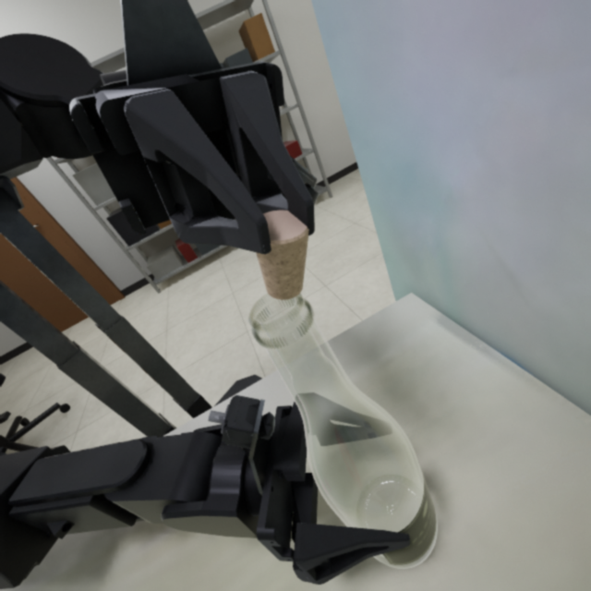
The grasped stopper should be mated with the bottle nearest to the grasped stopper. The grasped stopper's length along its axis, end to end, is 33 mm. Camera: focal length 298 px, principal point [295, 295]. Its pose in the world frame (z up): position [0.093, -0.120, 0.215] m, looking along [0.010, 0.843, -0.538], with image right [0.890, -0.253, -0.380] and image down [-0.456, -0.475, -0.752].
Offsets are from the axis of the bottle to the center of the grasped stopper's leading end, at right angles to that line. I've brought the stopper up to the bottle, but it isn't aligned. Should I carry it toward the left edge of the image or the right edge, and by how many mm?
The left edge, 8 mm
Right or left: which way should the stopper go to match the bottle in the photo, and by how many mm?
Left, 8 mm
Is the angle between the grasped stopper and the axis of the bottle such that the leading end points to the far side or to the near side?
far side
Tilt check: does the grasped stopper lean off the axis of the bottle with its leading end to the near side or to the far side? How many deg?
16° to the far side
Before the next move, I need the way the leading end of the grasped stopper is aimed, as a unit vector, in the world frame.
[-0.29, 0.26, -0.92]
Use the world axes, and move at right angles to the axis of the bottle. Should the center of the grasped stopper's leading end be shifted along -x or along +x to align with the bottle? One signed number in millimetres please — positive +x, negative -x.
-8
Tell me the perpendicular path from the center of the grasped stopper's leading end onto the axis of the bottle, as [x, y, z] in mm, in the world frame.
[-8.3, 1.4, 0.0]
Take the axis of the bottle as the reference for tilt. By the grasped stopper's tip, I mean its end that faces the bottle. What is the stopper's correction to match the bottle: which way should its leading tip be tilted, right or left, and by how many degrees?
Right, 16 degrees
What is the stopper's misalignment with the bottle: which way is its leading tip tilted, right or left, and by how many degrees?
Left, 16 degrees
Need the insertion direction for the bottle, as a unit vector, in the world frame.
[0.00, 0.00, -1.00]
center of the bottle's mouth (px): [273, 305]
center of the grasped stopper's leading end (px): [284, 287]
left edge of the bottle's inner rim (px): [252, 316]
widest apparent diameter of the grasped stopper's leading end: 37 px
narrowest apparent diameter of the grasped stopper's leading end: 25 px
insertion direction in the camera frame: [0.38, 0.75, 0.54]
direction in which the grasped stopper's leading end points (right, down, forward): [0.03, 0.70, 0.71]
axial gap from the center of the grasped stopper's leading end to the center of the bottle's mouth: 6 mm
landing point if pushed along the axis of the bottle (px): [290, 298]
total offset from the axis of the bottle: 8 mm
